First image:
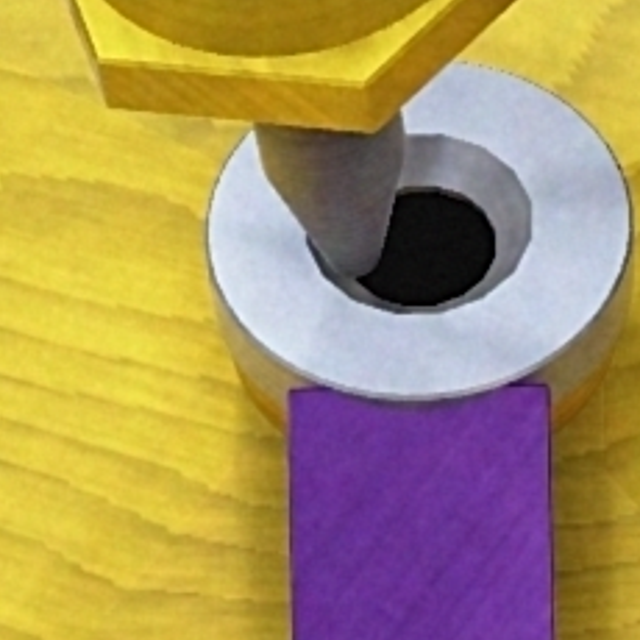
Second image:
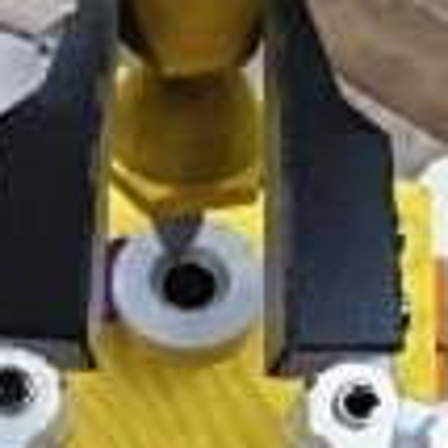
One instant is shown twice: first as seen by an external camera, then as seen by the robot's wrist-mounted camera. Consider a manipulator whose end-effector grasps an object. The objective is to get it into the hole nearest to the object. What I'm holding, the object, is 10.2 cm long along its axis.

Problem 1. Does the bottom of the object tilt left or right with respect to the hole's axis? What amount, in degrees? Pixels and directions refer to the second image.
left, 1°
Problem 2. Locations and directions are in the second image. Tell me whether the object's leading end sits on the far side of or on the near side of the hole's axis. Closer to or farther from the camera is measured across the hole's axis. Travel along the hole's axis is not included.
far side
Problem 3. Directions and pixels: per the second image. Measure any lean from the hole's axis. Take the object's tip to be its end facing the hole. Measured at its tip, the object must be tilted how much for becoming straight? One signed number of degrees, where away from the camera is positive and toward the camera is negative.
+4°
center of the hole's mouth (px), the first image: [419, 223]
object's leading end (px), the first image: [354, 257]
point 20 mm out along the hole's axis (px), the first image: [406, 41]
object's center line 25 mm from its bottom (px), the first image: [308, 24]
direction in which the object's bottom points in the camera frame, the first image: [0.08, 0.62, 0.78]
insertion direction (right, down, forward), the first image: [0.01, 0.61, 0.79]
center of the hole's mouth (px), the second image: [189, 279]
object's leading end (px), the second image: [175, 256]
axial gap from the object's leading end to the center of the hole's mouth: 0.7 mm
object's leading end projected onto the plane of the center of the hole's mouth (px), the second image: [175, 258]
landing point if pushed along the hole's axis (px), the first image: [355, 262]
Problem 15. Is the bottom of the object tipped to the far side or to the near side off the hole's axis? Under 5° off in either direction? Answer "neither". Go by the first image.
neither
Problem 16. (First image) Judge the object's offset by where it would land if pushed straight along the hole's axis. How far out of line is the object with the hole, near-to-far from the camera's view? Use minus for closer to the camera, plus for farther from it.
-3.0 mm
